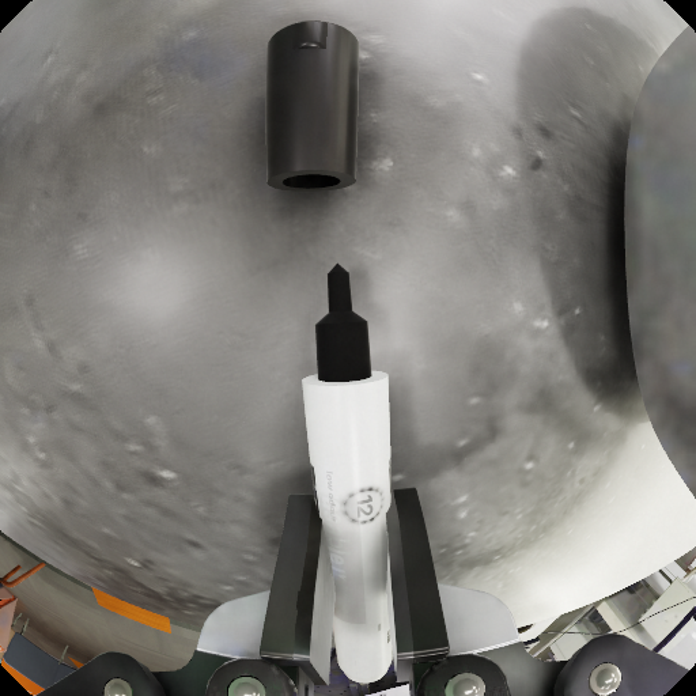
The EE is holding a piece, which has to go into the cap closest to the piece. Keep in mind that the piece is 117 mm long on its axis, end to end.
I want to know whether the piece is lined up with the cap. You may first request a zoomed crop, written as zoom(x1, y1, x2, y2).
zoom(130, 60, 520, 450)
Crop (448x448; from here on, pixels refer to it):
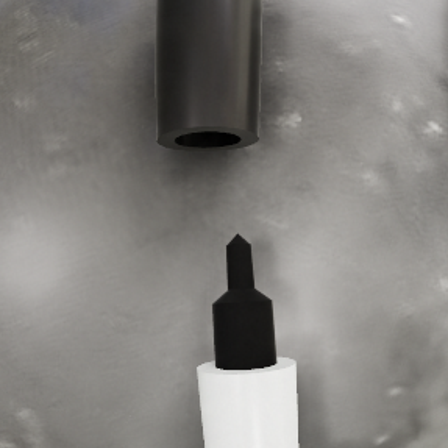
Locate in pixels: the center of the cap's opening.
(207, 140)
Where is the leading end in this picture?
(237, 233)
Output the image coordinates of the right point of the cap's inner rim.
(241, 139)
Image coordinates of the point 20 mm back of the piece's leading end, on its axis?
(245, 358)
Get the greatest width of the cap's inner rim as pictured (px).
67
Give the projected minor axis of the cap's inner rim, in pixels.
16
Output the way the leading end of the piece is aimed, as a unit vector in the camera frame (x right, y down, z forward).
[-0.06, -0.99, -0.08]
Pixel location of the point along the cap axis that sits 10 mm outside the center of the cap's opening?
(208, 201)
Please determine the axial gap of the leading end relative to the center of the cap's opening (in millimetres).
15.2
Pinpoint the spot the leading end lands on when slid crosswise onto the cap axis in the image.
(209, 233)
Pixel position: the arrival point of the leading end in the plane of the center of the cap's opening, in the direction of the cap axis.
(236, 140)
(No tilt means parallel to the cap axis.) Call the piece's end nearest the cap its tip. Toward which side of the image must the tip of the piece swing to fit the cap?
Right
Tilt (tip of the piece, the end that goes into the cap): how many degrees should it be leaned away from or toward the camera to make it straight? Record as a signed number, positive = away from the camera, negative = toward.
-11°
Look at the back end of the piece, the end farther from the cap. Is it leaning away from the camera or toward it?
Toward it
